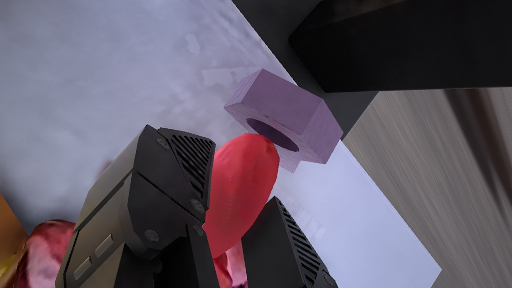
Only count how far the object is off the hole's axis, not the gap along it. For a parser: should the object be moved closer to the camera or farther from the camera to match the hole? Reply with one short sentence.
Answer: It should be moved farther from the camera.

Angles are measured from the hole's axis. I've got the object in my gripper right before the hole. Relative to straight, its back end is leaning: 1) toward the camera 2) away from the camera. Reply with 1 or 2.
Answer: 1

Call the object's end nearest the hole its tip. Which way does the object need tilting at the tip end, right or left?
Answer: Left

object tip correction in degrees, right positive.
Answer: -6

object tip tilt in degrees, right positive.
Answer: 6
